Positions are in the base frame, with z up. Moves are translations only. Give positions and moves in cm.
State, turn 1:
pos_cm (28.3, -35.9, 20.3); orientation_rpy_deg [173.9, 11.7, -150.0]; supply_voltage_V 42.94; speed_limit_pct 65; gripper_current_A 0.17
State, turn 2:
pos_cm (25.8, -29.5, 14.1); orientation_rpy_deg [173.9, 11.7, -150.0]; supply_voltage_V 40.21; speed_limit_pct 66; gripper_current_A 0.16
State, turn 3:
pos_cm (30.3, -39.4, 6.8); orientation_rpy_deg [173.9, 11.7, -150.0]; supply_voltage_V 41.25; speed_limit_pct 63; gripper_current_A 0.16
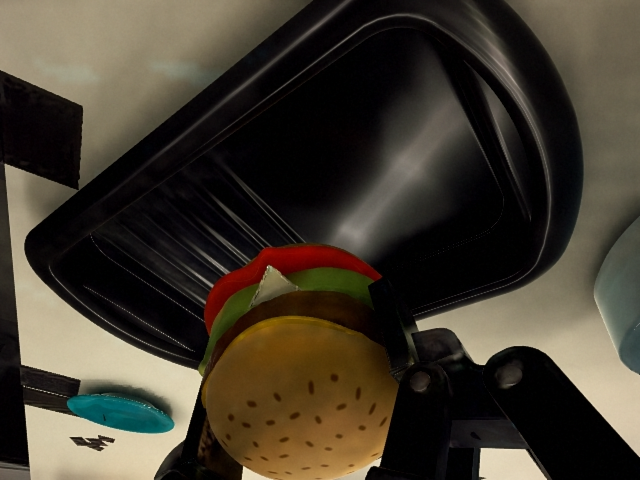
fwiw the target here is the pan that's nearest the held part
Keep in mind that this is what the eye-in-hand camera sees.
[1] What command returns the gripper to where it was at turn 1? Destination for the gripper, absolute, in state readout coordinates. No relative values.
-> (28.3, -35.9, 20.3)
